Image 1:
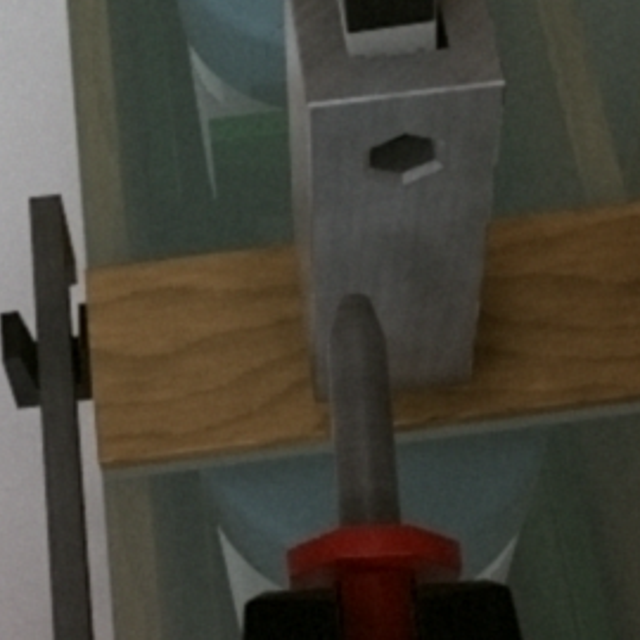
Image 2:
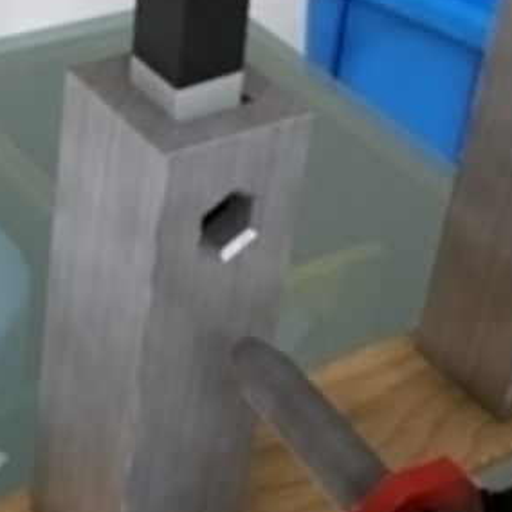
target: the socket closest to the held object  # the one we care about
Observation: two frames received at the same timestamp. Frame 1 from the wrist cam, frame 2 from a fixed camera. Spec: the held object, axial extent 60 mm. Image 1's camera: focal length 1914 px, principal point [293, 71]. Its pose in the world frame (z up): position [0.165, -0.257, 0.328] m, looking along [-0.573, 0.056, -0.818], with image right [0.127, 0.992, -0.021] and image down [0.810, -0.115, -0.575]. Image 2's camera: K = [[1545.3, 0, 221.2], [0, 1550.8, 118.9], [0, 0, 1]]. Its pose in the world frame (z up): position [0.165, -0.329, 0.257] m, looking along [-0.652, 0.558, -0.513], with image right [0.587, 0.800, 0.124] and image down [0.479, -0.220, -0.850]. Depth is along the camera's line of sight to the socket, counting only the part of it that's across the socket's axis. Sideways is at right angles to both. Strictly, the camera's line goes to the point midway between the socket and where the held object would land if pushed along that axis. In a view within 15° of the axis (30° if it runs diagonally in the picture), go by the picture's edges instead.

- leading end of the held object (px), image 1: [353, 299]
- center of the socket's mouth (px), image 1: [403, 158]
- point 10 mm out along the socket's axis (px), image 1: [419, 241]
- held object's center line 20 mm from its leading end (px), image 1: [367, 485]
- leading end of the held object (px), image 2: [242, 347]
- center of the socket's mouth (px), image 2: [229, 225]
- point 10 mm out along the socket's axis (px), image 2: [285, 275]
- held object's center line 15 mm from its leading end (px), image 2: [324, 441]
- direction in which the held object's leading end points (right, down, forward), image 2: [-0.52, -0.51, 0.69]
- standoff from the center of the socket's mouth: 12.9 mm
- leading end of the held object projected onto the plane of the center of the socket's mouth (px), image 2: [171, 278]
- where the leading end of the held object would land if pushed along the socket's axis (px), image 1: [336, 191]
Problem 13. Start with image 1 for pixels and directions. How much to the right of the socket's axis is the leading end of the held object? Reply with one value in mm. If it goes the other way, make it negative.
-7.6
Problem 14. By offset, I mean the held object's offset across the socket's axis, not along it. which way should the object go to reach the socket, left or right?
right
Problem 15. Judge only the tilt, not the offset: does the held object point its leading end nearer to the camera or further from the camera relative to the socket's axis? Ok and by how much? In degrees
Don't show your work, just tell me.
0°
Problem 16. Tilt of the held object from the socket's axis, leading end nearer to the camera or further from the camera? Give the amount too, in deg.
0°
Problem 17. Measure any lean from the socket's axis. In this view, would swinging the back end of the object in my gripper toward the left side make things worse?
Yes
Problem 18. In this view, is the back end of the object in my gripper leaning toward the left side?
Yes
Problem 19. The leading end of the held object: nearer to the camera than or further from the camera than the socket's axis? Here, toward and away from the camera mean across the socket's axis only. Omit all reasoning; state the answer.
further
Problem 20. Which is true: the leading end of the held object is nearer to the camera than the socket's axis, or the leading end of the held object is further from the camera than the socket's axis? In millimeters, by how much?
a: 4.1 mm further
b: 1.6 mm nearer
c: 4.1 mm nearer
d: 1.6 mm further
a
